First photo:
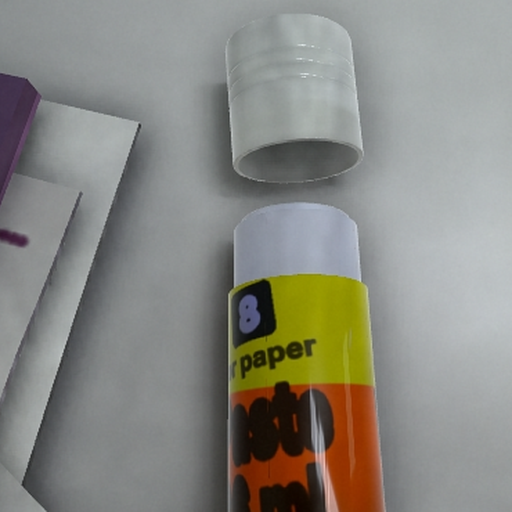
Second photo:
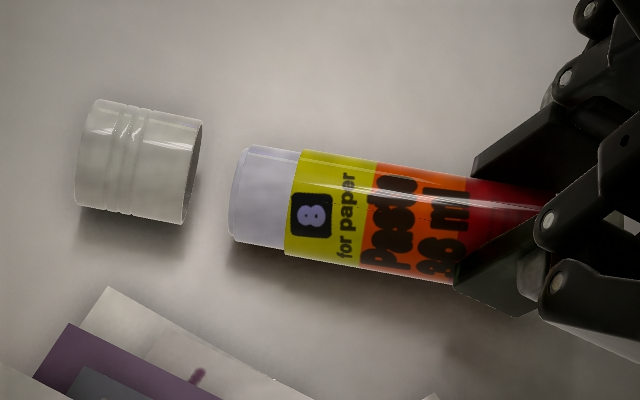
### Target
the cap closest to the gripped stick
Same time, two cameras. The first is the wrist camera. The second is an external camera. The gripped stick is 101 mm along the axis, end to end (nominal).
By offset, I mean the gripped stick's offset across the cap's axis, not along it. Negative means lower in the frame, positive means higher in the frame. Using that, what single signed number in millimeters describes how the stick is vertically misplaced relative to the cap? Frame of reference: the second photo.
-3 mm
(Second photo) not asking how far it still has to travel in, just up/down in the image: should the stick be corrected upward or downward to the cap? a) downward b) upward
b
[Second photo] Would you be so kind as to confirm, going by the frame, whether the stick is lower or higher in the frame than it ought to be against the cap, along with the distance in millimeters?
Lower, 3 mm
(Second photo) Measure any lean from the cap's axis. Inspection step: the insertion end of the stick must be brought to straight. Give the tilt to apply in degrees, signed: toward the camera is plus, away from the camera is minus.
7.2°
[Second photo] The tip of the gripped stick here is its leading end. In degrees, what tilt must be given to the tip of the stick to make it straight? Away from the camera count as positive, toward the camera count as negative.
-7.2°
